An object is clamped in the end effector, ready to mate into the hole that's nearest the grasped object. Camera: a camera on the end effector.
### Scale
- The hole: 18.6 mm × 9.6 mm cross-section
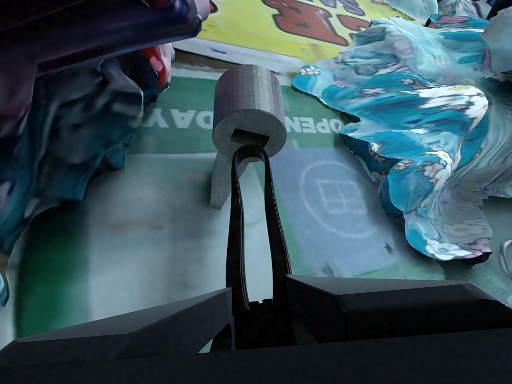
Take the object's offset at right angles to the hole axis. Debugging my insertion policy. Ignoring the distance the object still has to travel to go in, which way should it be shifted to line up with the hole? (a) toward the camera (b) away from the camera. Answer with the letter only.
b
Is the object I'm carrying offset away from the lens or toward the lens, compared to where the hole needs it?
It's offset toward the lens.
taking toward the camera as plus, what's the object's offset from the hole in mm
+4.0 mm
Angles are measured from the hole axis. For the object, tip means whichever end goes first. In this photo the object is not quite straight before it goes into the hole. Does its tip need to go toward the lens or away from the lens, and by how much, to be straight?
Away from the lens, 2°
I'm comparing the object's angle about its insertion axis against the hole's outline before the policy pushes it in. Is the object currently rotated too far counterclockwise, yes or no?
Yes.
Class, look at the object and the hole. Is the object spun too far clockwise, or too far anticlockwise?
anticlockwise
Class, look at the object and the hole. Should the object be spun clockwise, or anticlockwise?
clockwise
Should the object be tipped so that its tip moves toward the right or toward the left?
Its tip should move toward the right.
